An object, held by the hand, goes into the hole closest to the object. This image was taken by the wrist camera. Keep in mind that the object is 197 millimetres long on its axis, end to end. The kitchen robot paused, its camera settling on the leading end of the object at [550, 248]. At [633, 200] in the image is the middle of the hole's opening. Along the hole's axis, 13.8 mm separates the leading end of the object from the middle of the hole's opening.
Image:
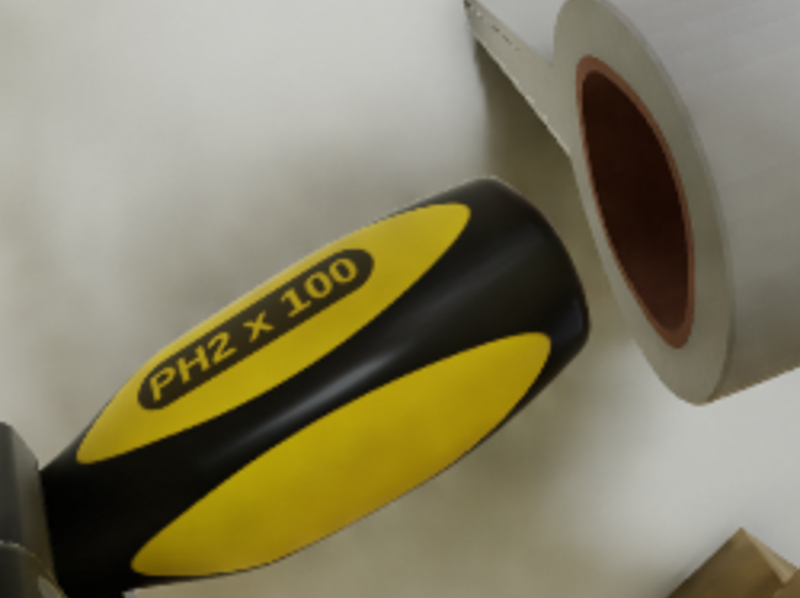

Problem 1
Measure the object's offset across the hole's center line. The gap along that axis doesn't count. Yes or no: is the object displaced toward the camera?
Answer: Yes
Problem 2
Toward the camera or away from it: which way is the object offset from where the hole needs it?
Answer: Toward
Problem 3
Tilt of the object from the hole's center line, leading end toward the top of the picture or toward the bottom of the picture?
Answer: Up
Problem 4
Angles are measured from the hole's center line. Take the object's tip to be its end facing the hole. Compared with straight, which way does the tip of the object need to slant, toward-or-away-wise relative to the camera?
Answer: Toward the camera
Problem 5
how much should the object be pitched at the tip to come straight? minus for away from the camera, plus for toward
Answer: +5.1°
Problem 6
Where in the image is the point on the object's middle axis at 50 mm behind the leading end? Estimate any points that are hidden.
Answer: [187, 472]
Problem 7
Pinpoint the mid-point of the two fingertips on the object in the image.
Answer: [5, 544]
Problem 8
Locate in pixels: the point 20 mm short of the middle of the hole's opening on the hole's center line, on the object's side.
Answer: [490, 249]
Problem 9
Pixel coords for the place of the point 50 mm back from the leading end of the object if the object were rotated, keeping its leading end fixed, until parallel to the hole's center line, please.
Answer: [155, 371]
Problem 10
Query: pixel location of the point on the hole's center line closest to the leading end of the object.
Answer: [535, 234]
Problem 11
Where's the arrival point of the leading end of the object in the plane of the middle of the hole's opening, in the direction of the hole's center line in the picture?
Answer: [653, 213]
